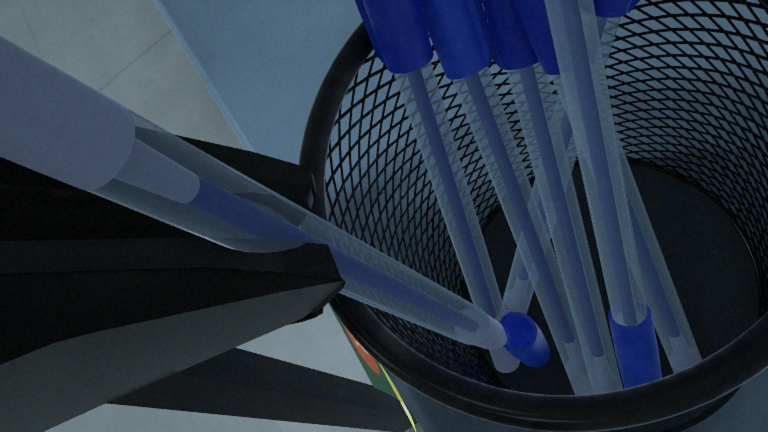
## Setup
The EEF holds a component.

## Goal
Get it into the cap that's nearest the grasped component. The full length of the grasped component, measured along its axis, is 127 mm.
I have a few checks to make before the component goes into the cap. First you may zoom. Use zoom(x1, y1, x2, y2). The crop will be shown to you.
zoom(450, 310, 550, 410)
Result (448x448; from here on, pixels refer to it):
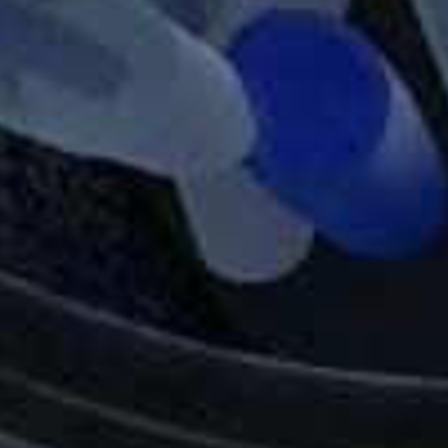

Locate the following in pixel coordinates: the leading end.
(257, 147)

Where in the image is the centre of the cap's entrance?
(298, 97)

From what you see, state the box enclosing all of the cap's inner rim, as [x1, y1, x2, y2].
[226, 25, 371, 170]

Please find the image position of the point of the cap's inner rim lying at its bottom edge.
(303, 170)

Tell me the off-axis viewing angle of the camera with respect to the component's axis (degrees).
18

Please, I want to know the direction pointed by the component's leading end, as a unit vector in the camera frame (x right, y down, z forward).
[0.44, 0.30, 0.85]

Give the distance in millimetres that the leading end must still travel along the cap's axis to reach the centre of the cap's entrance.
Can't tell exactly when looking along the axis: probably 0 to 17 mm. A look from the side would help.

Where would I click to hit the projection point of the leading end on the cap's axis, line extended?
(289, 86)

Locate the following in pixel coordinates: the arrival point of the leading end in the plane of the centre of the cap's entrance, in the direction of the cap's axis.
(267, 156)

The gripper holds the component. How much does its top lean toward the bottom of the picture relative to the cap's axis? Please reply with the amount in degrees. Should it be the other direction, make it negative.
0

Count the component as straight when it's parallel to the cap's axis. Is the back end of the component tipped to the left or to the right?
left

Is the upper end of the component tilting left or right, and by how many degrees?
Left, 7 degrees

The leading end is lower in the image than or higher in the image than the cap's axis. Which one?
Lower

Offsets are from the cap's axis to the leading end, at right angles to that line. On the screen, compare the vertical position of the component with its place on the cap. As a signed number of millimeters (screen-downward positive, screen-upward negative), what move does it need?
-3.0 mm
